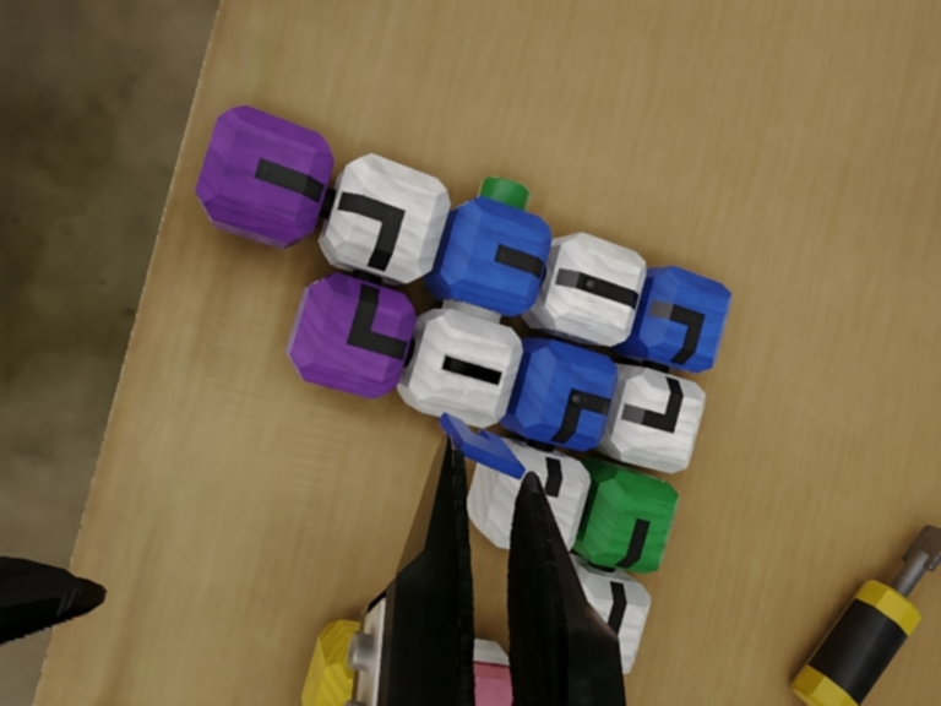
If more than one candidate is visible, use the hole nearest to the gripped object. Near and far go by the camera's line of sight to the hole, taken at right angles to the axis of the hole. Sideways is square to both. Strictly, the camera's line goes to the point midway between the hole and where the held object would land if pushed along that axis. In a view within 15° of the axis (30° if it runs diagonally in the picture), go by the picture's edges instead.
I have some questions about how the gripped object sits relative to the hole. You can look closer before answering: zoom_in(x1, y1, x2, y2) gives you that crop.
zoom_in(360, 350, 530, 520)
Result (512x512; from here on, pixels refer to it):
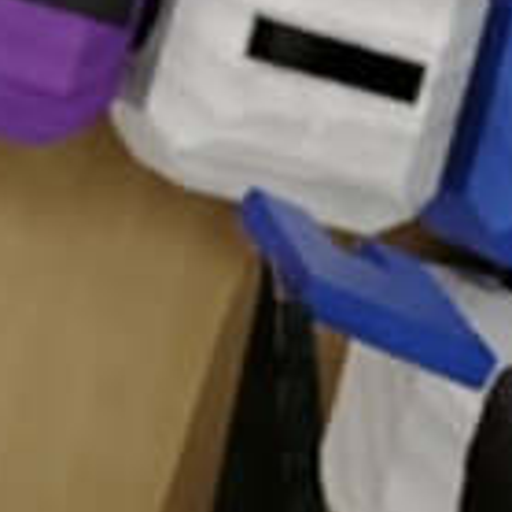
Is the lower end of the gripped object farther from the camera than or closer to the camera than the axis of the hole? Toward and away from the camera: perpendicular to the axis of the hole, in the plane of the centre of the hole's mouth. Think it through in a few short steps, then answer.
Leading end at (320, 227), hole at (338, 61)
Gap along the axis ≈ 16.4 mm
Pushed straight in, it lands at (262, 196)
Its miss has a component of 22.2 px closer to the camera
Scale that way ≈ 10.69 px/mm
Offset = 22.2 / 10.69 = 2.1 mm
Answer: Closer
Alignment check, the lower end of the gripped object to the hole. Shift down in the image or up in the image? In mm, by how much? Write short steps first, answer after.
Leading end at (320, 227), hole at (338, 61)
Gap along the axis ≈ 16.4 mm
Pushed straight in, it lands at (262, 196)
Its miss has a component of 153.8 px down in the image
Scale that way ≈ 11.37 px/mm
Offset = 153.8 / 11.37 = 13.5 mm
Answer: 13.5 mm up
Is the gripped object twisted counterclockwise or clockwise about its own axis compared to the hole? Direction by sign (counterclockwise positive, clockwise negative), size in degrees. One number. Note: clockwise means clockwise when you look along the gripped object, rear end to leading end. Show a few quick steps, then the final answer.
Across its leading end, its midline runs from (313, 238) to (326, 215)
Matched to the hole, that would run from (315, 239) to (324, 215)
So it's rolled about 9° clockwise
Answer: -9
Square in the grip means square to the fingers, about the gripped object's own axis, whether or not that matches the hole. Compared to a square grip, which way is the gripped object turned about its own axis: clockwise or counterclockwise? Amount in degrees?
8 degrees clockwise
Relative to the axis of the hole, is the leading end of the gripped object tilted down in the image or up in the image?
Up
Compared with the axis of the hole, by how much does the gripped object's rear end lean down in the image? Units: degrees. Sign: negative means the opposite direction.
11
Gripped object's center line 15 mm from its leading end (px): (371, 298)
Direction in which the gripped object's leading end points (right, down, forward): [-0.26, -0.25, 0.93]
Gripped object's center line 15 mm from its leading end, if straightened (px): (382, 260)
